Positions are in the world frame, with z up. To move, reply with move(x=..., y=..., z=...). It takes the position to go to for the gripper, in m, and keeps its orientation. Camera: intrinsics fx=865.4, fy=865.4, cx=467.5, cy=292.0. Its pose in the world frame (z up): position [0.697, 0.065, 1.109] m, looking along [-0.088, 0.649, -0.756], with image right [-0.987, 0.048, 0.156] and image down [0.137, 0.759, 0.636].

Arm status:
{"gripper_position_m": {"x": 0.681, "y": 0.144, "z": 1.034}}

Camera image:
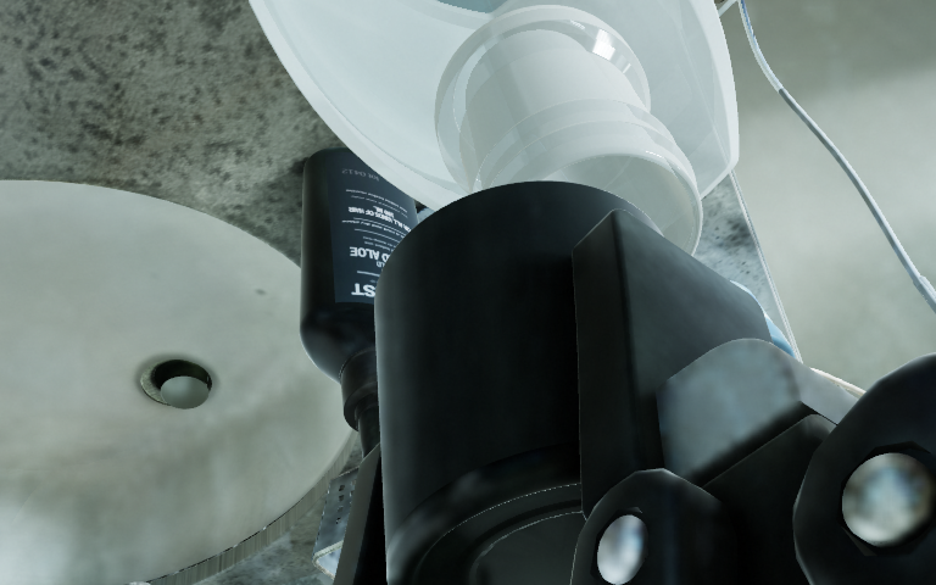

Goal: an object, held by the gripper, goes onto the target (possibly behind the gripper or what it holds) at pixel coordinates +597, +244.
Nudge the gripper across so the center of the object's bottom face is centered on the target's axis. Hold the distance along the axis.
move(x=0.666, y=0.149, z=1.034)

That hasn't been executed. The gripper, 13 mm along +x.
move(x=0.694, y=0.144, z=1.034)
